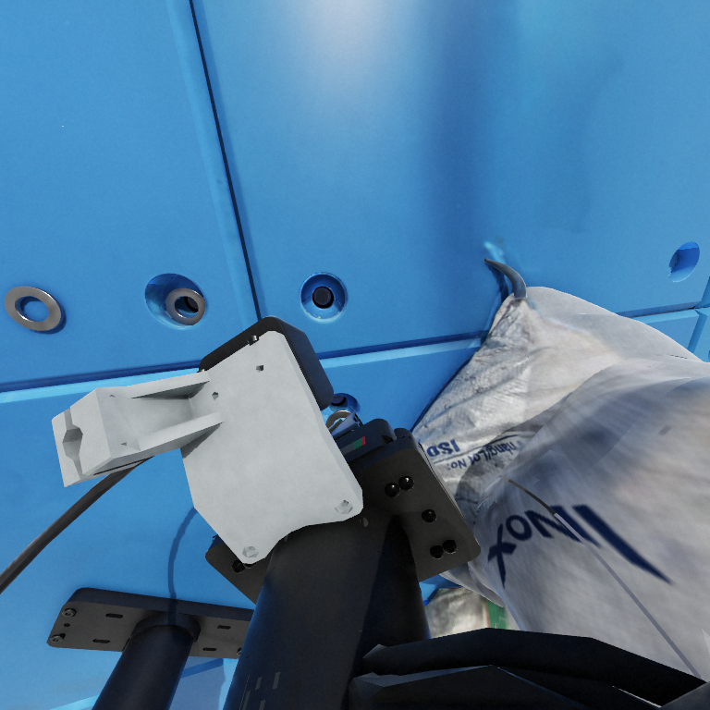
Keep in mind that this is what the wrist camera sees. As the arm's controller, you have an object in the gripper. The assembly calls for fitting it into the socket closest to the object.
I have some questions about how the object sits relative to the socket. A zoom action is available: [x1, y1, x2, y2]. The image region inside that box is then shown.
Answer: [290, 370, 390, 470]
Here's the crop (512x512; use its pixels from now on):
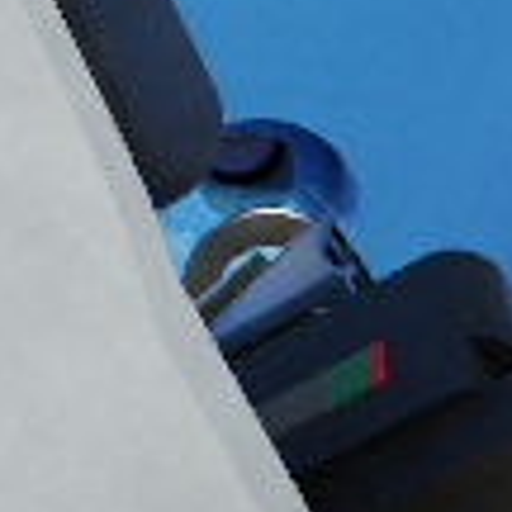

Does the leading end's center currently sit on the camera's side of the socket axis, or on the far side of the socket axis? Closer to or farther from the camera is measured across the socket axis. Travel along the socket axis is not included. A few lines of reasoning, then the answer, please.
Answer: Leading end at (267,288), socket at (254,214)
Gap along the axis ≈ 21.7 mm
Pushed straight in, it lands at (255,222)
Its miss has a component of 7.7 px away from the camera
Scale that way ≈ 4.61 px/mm
Offset = 7.7 / 4.61 = 1.7 mm
Final answer: Far side

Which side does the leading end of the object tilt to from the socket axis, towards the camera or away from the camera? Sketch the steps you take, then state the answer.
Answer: If it were straight, the object would be seen about 34° from end-on
It's seen about 25° from end-on
Its rear end leans 34 - 25 = 9° towards the camera, so its leading end points away from the camera
Final answer: Away

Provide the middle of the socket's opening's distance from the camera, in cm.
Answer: 21.5 cm

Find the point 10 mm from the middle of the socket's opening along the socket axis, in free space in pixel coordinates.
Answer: (260,243)

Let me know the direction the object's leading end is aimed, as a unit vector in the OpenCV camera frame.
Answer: [-0.09, -0.11, 0.99]

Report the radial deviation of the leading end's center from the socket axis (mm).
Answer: 1.7 mm

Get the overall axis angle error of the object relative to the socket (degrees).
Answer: 10 degrees
